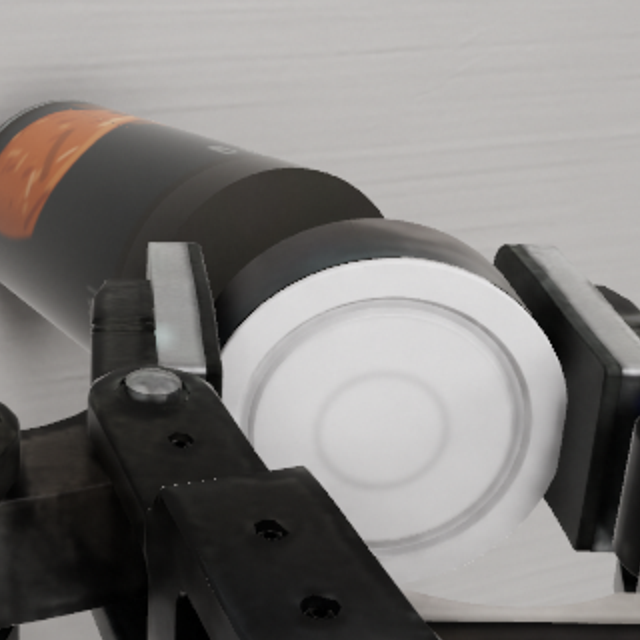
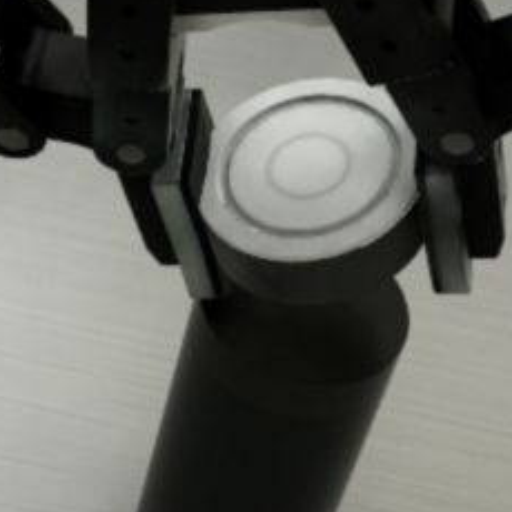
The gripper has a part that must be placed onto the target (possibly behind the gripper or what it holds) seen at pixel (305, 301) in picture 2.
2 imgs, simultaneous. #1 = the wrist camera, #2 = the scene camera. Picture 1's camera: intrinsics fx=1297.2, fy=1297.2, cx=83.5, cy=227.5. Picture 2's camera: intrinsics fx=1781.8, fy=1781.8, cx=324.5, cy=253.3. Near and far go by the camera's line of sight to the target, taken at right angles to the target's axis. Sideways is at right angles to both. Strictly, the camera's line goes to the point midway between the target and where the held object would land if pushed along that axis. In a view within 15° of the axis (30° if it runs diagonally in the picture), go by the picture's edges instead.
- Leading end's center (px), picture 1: [361, 378]
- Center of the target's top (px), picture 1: [279, 314]
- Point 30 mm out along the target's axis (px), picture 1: [408, 383]
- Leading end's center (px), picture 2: [321, 212]
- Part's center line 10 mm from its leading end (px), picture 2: [311, 175]
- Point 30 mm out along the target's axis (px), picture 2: [343, 188]
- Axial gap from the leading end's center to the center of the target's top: 24 mm
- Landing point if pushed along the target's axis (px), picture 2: [291, 302]
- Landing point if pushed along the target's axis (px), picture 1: [263, 323]
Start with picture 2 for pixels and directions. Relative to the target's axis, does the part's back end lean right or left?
Left
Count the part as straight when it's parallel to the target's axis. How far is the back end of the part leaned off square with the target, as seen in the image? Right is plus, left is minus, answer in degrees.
-21°
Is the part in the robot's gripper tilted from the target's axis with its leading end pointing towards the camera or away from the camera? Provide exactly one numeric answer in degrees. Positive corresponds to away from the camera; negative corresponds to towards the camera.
+11
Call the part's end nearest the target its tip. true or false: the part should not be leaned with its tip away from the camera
true
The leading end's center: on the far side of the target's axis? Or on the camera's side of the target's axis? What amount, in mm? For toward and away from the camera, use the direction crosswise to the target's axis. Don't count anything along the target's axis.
1 mm to the camera's side
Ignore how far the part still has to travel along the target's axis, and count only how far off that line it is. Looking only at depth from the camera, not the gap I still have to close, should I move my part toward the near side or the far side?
Toward the far side.
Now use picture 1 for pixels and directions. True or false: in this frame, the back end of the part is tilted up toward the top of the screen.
False
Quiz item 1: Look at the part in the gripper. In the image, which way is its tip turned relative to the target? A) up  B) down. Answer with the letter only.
A
